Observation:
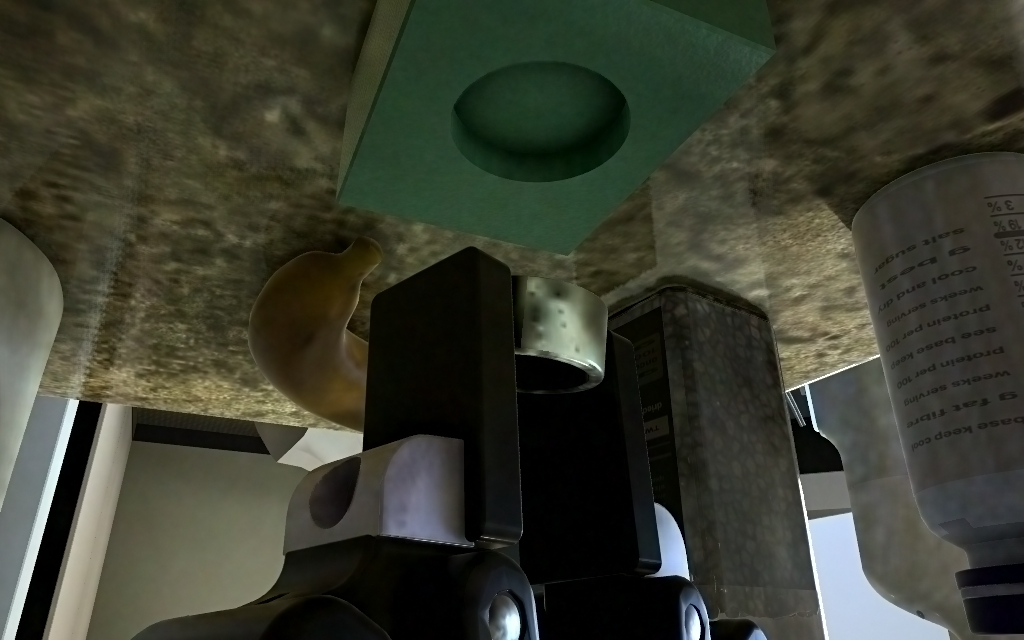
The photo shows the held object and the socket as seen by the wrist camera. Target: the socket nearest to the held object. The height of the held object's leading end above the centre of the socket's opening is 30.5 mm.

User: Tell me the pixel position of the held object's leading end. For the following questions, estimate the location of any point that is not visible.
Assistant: (529, 305)
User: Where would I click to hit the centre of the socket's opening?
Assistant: (539, 128)
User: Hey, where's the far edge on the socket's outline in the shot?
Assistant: (540, 182)
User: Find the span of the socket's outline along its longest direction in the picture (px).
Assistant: 181 px
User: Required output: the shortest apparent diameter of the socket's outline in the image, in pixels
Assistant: 121 px
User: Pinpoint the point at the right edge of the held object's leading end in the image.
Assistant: (607, 311)
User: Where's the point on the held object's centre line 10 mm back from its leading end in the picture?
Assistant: (523, 367)
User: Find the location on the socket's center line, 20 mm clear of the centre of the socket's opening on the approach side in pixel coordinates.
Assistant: (542, 231)
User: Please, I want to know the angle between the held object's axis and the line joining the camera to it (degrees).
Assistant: 69°
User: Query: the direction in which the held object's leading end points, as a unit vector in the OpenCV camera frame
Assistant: [0.10, -0.94, 0.33]
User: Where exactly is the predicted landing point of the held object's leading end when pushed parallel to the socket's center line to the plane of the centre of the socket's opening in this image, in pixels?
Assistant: (527, 146)
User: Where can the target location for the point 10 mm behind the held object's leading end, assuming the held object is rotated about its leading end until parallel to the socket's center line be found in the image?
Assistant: (530, 366)
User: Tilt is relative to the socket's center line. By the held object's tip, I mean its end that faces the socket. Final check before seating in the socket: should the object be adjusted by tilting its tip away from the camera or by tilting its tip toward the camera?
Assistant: It should be adjusted by tilting its tip 5° away from the camera.
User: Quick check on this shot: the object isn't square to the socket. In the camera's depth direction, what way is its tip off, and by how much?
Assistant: Toward the camera, 5°
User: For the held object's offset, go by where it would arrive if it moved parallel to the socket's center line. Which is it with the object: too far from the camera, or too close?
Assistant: Too far from the camera, 4.5 mm.
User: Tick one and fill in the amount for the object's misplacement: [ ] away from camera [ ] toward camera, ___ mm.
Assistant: Away from camera, 4.5 mm
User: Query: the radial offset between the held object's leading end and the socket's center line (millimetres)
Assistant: 4.9 mm
